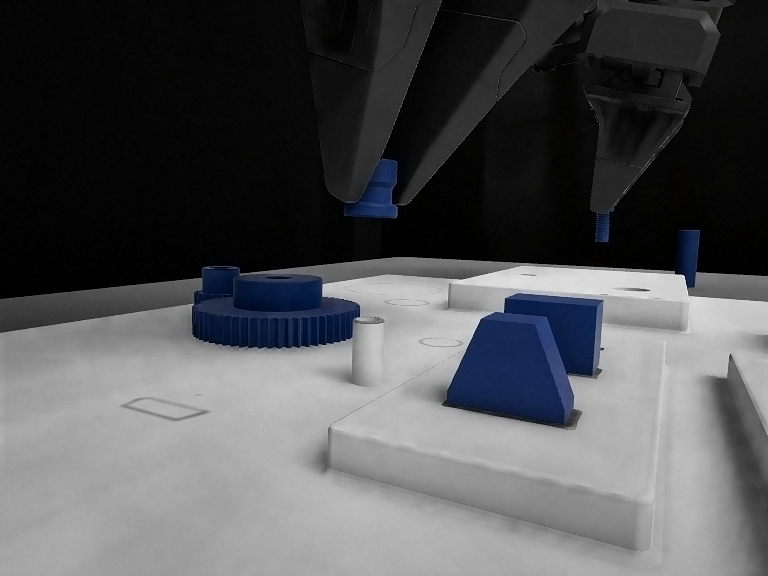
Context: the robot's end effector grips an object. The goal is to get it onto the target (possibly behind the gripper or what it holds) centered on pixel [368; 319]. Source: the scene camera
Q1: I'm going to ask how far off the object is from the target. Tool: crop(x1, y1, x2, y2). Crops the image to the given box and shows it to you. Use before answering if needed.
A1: crop(280, 140, 480, 340)
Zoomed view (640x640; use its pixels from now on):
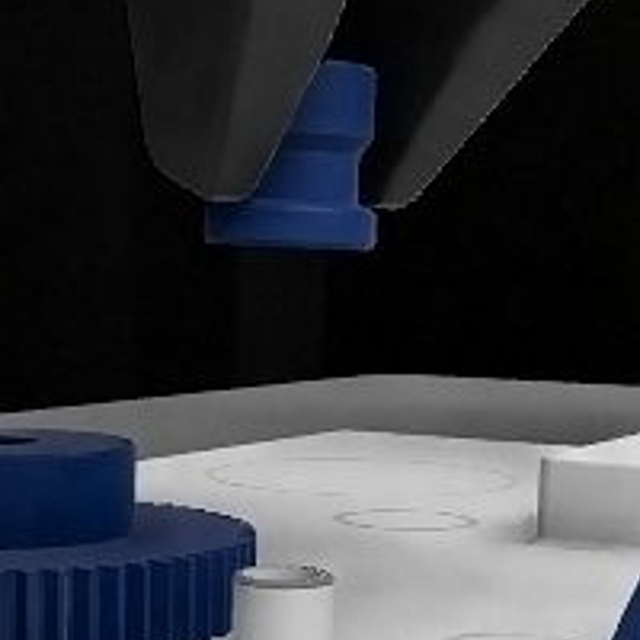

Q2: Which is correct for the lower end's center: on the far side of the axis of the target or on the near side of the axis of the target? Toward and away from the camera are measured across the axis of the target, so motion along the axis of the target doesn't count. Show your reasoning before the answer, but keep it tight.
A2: Lower end at (289, 246), target at (283, 573)
Gap along the axis ≈ 26.6 mm
Pushed straight on, it lands at (282, 556)
Its miss has a component of 16.9 px to the far side
Scale that way ≈ 1.99 px/mm
Offset = 16.9 / 1.99 = 8.5 mm
So: far side

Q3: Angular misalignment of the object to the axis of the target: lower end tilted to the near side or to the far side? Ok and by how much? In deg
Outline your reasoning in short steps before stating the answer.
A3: If it were straight, the object would be seen about 91° from end-on
It's seen about 90° from end-on
Its top leans 91 - 90 = 1° to the near side, so its lower end points to the far side
So: far side, 1°

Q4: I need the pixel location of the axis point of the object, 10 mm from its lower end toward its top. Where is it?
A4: (294, 127)

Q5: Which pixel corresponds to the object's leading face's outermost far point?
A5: (289, 246)

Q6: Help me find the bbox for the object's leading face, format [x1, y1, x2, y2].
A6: [203, 243, 374, 250]

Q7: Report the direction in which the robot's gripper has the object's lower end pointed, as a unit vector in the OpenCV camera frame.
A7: [-0.05, 0.99, 0.13]

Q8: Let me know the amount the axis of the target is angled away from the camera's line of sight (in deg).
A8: 80°

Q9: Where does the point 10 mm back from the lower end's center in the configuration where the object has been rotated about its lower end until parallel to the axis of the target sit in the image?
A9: (291, 127)

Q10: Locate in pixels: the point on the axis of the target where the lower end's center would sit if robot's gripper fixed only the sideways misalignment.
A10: (290, 245)
